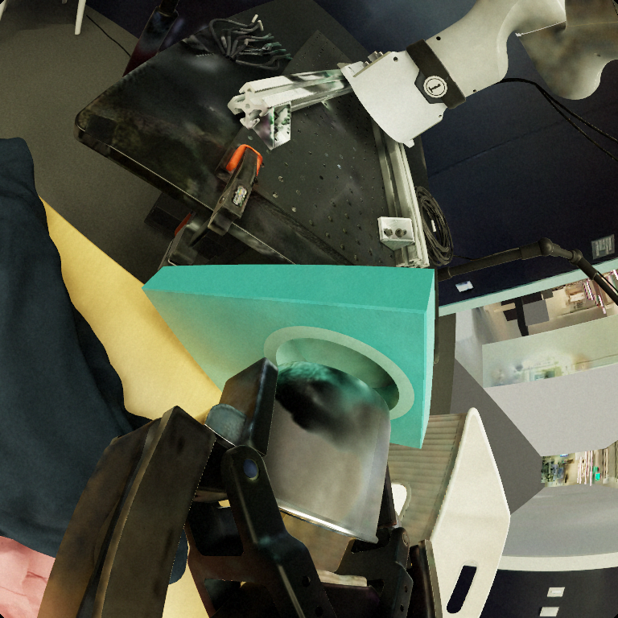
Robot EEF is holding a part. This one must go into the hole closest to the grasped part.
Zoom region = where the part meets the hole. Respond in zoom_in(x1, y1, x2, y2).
zoom_in(120, 190, 490, 560)
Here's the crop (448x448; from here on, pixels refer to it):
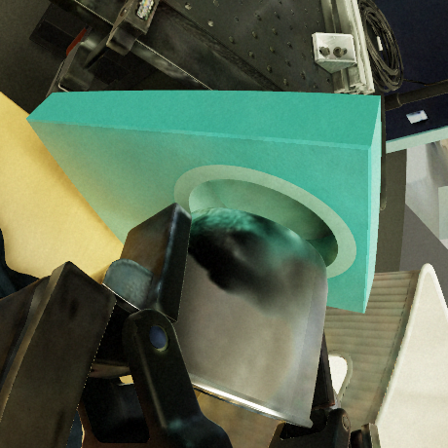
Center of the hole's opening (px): (260, 232)
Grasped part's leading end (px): (254, 250)
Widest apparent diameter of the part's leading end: 149 px
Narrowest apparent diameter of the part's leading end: 62 px
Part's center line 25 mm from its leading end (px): (229, 308)
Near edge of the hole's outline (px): (278, 191)
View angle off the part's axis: 66°
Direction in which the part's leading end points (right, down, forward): [0.38, -0.69, 0.61]
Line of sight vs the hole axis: 62°
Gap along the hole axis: 13.1 mm
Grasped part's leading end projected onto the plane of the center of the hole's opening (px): (266, 223)
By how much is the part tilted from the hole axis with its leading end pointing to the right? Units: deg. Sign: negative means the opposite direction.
-1
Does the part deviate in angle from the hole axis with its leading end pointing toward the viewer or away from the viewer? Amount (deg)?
0°
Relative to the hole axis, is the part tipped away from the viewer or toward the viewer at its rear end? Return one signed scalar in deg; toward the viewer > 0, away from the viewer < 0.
0
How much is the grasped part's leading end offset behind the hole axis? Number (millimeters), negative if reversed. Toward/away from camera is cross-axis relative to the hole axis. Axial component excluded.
-9.7
